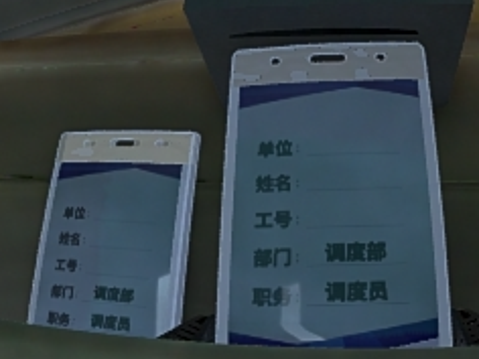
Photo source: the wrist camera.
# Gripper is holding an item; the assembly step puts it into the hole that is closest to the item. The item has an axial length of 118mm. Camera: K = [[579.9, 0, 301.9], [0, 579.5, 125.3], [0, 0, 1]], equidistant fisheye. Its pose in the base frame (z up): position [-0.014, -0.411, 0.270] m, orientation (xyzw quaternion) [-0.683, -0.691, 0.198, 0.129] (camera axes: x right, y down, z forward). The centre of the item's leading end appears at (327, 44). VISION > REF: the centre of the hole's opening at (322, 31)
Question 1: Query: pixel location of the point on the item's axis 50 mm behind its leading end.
(330, 163)
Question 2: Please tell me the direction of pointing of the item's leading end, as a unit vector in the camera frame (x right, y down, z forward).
[0.00, -0.89, 0.46]
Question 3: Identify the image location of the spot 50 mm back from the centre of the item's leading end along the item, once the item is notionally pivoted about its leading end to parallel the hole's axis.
(325, 164)
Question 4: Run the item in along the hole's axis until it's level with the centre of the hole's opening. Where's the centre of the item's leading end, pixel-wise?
(327, 31)
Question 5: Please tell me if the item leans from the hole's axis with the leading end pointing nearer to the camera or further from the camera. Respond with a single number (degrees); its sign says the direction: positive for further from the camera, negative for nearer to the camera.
1
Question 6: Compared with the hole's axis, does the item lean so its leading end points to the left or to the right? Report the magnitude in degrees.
left, 2°
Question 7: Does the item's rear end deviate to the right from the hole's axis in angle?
yes
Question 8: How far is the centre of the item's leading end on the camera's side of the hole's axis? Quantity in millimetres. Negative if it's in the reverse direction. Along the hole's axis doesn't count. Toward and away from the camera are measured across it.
0.3
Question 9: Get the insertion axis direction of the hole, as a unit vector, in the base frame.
[-1.00, 0.00, 0.00]
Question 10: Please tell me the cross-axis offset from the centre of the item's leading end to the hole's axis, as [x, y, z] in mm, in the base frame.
[0.0, -2.0, -0.2]
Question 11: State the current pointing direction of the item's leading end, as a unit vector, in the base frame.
[-1.00, -0.03, -0.01]
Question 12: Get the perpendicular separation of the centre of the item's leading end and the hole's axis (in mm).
2.0 mm
